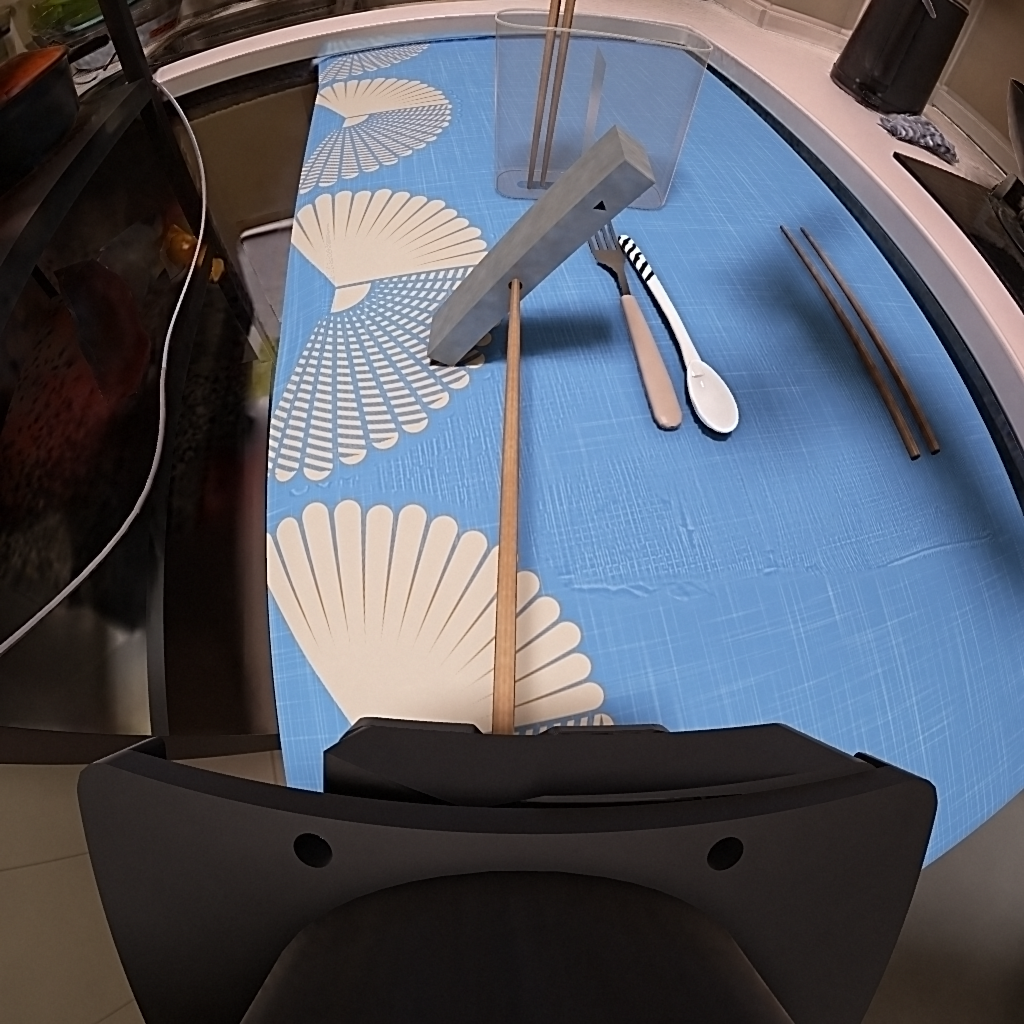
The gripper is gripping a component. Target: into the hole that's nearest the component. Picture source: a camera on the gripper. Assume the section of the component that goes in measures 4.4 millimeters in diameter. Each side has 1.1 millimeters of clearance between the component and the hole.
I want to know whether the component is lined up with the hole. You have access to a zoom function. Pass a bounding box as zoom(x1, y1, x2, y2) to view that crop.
zoom(480, 250, 580, 350)
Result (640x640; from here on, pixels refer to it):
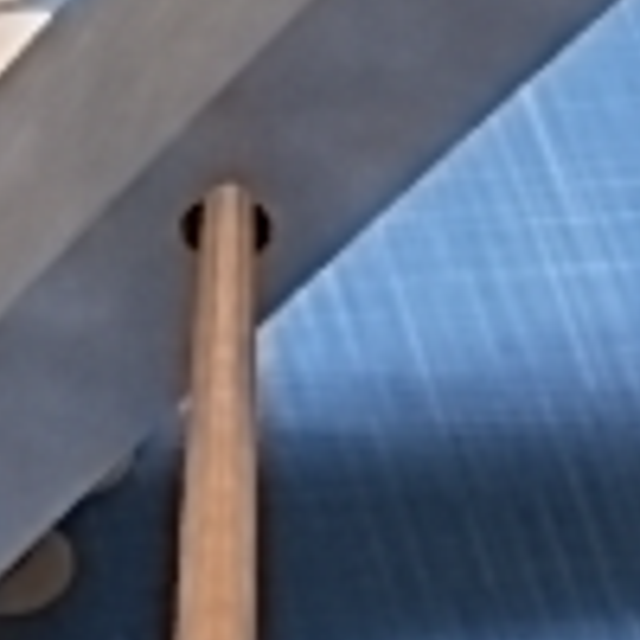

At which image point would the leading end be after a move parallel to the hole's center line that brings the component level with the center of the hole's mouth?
(228, 193)

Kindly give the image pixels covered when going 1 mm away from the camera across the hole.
9.6

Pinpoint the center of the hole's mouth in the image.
(226, 229)

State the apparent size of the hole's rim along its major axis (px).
93 px

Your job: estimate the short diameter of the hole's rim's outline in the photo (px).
65 px

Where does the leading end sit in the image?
(228, 195)

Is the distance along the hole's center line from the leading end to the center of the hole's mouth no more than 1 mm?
yes

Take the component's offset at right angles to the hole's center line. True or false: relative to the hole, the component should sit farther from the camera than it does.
True

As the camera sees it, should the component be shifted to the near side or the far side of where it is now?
the far side

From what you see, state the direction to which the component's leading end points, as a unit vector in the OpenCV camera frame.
[0.02, -0.89, 0.45]

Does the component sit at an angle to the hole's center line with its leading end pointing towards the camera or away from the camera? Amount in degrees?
away, 5°

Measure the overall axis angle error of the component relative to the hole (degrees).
5°
